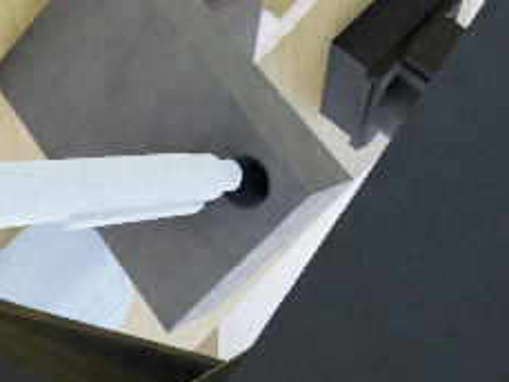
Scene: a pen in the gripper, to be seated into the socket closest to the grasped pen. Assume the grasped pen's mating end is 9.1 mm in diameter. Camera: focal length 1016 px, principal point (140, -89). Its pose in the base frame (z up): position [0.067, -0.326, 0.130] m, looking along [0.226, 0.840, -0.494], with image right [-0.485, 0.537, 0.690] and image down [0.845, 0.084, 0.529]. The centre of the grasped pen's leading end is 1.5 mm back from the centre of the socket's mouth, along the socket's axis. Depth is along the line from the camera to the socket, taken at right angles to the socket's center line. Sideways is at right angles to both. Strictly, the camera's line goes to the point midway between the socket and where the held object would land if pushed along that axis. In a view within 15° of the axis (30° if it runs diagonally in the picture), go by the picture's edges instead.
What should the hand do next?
Swing the pen's back end 6° down in the image and 4° toward the camera, pivoting on its leading end. Shift the pen 2.3 mm down in the image and 2.3 mm toward the camera. Then slide it straight in.

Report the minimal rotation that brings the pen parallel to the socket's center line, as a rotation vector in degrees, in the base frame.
[-7, 0, 0]

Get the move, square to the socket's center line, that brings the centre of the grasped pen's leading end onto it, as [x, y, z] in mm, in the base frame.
[-0.5, 0.0, 3.2]

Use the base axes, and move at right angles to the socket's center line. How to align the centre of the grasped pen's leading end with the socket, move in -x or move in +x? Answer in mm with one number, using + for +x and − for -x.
-0.5
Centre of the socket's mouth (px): (244, 182)
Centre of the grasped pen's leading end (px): (228, 175)
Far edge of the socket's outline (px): (222, 188)
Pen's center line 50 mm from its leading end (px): (70, 188)
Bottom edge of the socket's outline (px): (253, 209)
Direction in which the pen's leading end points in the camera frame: [0.61, 0.15, 0.78]
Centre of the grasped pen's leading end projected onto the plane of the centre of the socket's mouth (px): (232, 174)
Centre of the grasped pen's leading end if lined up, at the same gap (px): (241, 183)
